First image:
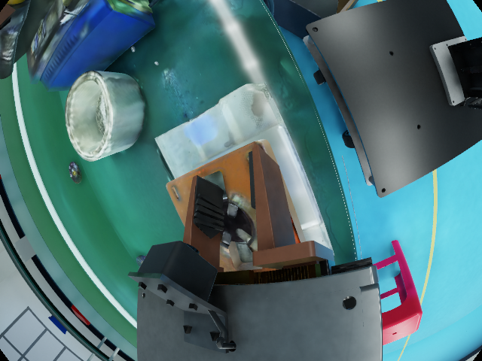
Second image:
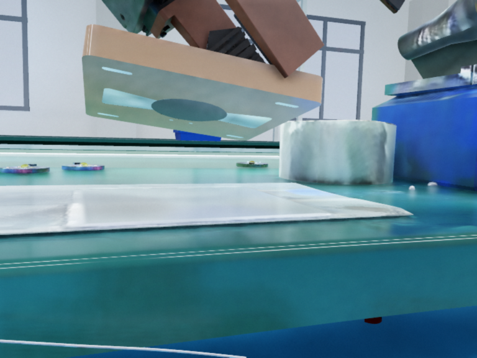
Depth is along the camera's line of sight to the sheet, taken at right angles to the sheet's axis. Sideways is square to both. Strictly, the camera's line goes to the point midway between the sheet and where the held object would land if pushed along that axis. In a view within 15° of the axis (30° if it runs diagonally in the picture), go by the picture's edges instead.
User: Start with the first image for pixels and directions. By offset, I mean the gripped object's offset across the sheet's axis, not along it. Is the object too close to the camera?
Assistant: Yes.
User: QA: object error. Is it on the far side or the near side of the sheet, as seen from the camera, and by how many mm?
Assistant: Near side, 6.5 mm
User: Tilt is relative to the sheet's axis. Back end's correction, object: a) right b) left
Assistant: a
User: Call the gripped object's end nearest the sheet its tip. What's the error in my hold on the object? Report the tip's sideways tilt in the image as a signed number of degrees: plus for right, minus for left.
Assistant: 13°
